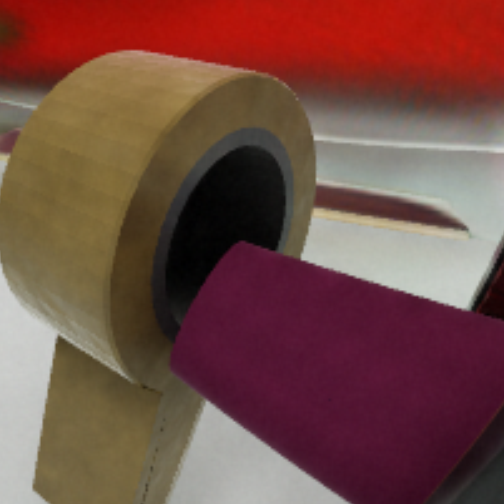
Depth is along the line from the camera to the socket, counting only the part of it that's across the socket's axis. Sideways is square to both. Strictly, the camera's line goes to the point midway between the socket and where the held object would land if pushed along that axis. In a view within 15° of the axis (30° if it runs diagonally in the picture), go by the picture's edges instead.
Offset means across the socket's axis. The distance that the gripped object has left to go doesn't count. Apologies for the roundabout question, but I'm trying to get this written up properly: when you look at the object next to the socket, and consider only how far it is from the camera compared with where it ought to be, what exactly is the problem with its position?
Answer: It's too close to the camera

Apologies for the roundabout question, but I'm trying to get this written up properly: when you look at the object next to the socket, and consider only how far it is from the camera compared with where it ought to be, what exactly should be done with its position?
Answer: Move it farther from the camera

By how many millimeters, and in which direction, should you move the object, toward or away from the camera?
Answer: 5.5 mm away from the camera

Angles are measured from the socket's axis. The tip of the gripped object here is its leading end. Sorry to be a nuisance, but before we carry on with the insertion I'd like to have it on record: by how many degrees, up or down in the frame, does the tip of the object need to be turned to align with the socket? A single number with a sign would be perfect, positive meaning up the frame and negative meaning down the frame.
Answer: -4°

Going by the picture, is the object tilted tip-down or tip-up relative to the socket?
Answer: tip-up

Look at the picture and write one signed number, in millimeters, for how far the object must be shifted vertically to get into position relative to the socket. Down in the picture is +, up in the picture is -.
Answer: -10.4 mm

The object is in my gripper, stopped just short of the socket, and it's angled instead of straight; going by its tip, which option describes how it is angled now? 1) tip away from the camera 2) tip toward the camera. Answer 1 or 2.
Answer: 2
